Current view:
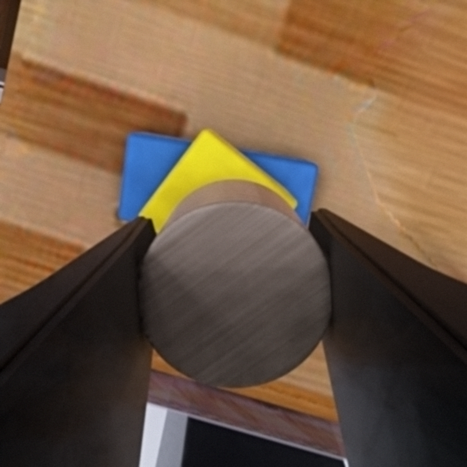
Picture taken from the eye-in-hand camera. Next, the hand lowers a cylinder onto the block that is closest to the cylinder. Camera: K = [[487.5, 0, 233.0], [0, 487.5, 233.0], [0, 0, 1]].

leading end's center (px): [233, 250]
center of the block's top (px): [217, 210]
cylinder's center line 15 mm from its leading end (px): [234, 272]
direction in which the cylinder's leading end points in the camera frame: [-0.01, -0.22, 0.97]

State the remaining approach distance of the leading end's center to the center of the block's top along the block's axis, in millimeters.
Hard to tell when looking along the axis: roughly 26 to 41 mm. A side view would settle it.
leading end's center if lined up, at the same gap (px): [215, 235]
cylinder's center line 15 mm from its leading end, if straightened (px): [234, 271]
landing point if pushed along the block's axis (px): [231, 222]

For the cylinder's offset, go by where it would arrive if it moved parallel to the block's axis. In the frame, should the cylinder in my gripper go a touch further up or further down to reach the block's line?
up

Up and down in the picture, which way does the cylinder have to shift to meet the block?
Up

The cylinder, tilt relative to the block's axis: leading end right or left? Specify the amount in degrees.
0.4° right
